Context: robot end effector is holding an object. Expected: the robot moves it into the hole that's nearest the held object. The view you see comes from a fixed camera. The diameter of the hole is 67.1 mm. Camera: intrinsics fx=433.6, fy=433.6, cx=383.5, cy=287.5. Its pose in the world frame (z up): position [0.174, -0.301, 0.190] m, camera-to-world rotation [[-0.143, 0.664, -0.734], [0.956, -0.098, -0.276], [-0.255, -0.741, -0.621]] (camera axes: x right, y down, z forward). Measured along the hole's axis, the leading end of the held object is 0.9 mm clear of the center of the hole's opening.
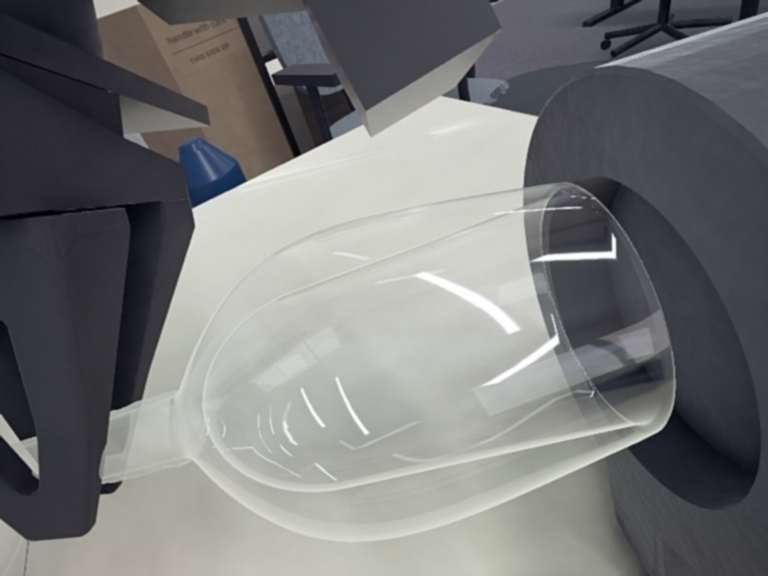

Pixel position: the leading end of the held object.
(592,305)

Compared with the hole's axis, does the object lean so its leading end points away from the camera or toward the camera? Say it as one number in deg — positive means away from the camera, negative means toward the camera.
-1

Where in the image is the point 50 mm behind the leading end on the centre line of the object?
(380,367)

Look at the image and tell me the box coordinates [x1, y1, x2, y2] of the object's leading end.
[539, 181, 679, 433]

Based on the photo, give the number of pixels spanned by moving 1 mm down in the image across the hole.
5.0

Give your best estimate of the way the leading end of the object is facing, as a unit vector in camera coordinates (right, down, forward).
[0.96, -0.29, -0.06]

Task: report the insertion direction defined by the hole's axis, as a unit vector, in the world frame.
[-0.29, 0.96, 0.00]

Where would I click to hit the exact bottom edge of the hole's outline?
(688,502)

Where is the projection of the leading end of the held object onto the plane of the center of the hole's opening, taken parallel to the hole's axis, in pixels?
(596,303)

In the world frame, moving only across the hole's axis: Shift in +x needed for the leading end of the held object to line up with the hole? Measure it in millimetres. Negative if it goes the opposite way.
+9.1

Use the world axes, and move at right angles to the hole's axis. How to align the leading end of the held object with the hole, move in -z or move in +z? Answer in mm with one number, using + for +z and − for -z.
-0.5

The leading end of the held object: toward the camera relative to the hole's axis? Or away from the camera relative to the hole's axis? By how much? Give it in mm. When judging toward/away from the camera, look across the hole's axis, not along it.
away, 5.7 mm

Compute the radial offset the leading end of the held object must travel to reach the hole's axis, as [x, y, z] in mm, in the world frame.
[9.1, 2.8, -0.5]

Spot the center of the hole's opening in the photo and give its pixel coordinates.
(620,334)

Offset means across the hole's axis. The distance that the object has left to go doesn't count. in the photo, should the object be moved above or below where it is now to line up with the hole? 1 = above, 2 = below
2

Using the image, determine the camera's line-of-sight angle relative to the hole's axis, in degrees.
67°

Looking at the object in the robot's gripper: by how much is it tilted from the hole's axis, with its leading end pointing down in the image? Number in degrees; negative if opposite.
0

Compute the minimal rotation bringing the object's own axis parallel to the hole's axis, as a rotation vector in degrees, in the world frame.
[0, 0, 1]

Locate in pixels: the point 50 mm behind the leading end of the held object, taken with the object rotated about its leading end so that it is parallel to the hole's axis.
(380,367)

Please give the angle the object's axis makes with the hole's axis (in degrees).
1°
